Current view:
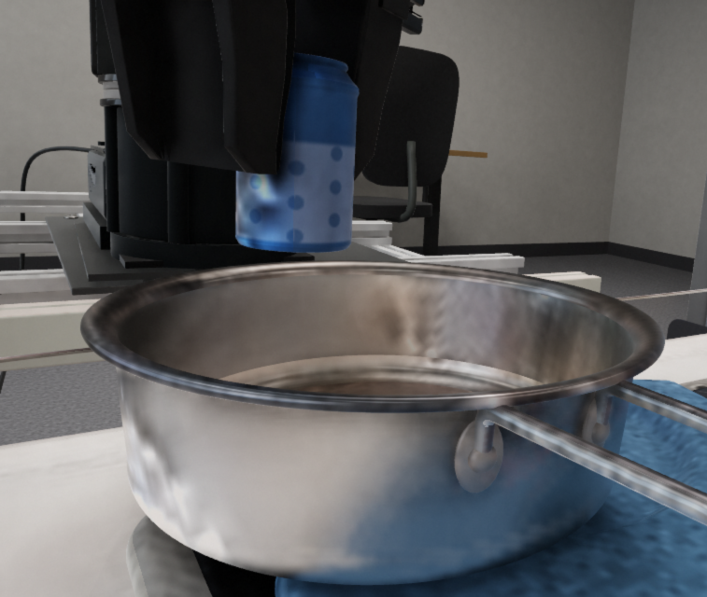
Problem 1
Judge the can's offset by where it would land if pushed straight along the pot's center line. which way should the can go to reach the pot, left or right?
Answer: right
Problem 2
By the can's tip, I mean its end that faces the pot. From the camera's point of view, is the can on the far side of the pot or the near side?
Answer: The far side
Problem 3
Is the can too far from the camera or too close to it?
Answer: Too far from the camera, by 12.4 mm.
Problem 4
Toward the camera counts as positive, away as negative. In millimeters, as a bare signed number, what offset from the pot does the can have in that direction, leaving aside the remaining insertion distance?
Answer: -12.4
